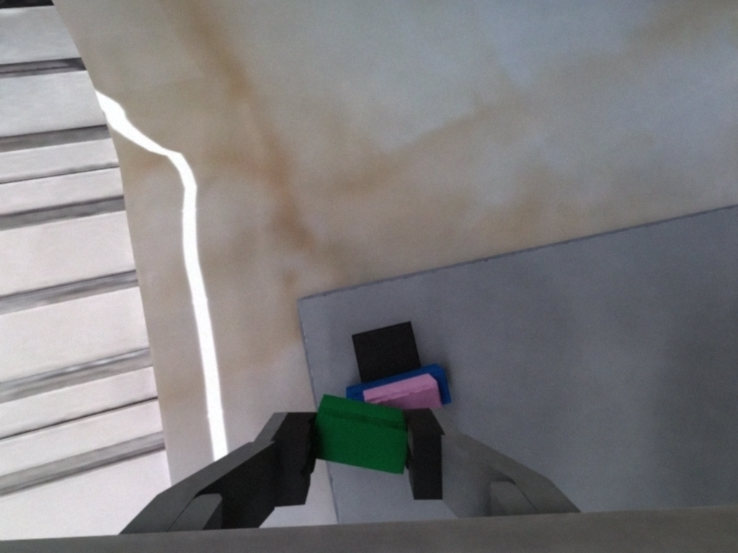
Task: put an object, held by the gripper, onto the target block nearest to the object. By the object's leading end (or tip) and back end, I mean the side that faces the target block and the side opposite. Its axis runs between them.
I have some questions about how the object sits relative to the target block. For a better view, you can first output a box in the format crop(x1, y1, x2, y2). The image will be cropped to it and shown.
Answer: crop(260, 290, 520, 550)
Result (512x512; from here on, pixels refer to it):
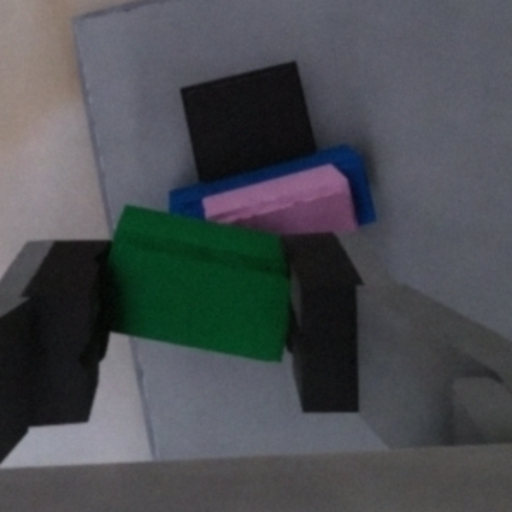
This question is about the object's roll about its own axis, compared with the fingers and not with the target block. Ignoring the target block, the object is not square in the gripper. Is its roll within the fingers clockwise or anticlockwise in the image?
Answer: Clockwise
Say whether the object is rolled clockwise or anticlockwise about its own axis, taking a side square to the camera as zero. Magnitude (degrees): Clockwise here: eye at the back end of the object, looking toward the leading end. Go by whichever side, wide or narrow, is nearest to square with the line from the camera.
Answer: Clockwise, 12°
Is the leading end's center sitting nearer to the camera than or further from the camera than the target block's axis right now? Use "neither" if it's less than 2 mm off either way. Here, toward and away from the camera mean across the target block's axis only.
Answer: Nearer
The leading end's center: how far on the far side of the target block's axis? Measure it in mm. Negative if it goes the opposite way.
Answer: -6.2
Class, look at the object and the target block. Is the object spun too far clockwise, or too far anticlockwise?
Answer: clockwise
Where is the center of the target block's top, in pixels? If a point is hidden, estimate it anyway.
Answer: [288, 240]
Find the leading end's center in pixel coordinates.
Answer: [197, 263]
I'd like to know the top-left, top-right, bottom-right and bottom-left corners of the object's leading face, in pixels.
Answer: [124, 204], [287, 236], [271, 322], [105, 290]
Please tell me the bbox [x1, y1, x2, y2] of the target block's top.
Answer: [212, 188, 362, 294]
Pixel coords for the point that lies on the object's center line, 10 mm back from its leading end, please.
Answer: [198, 297]
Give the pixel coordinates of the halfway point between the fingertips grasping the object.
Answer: [196, 270]
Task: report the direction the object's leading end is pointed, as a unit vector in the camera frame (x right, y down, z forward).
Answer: [-0.04, 0.08, 1.00]
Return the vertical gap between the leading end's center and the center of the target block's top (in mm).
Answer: 6.6 mm
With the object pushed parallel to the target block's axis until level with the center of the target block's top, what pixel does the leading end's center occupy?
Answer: [195, 244]
